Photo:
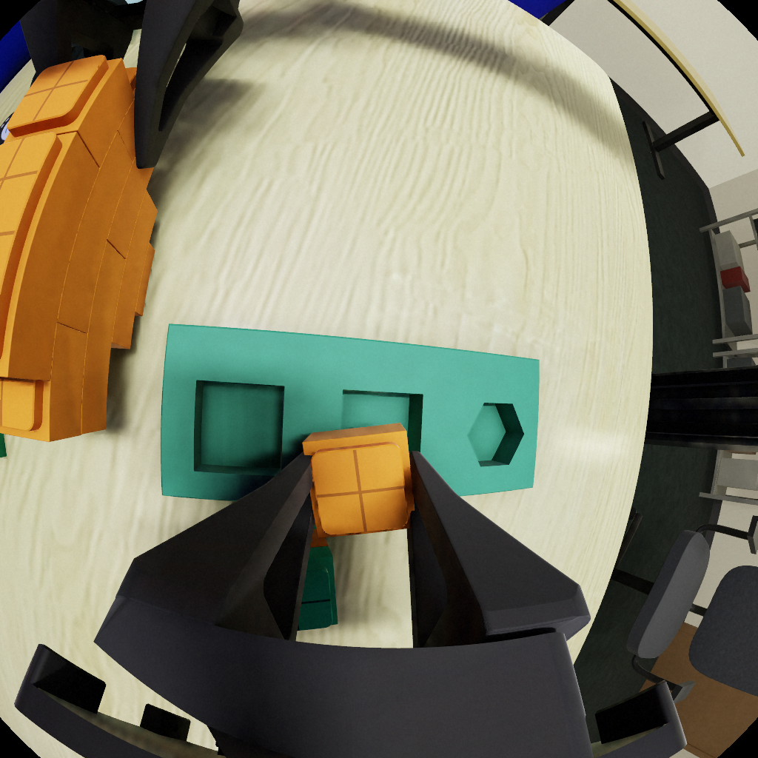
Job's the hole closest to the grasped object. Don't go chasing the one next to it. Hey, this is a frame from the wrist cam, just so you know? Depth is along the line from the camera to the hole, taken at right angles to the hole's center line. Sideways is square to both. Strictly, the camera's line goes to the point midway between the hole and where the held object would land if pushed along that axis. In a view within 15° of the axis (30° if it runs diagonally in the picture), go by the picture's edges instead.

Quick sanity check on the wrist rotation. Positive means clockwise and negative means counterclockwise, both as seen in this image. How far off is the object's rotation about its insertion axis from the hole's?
-10°

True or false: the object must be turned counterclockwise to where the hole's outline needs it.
False

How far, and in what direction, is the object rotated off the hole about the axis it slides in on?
10 degrees counterclockwise

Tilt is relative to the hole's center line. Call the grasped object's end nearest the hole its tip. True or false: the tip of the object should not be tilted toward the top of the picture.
True

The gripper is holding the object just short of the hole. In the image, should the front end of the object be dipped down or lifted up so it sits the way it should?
down

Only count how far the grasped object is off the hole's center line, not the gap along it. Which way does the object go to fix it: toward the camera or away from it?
Away from the camera, 3.1 mm.

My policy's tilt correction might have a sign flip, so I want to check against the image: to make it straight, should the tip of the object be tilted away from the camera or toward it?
The tip should be tilted toward the camera.

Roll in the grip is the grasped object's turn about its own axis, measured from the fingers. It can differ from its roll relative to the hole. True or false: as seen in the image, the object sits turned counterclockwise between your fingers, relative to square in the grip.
True

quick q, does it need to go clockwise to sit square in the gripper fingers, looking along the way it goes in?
yes

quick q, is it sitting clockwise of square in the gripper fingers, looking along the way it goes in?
no

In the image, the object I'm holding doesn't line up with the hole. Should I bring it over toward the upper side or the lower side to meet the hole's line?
upper

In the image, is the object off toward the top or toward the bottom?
Bottom
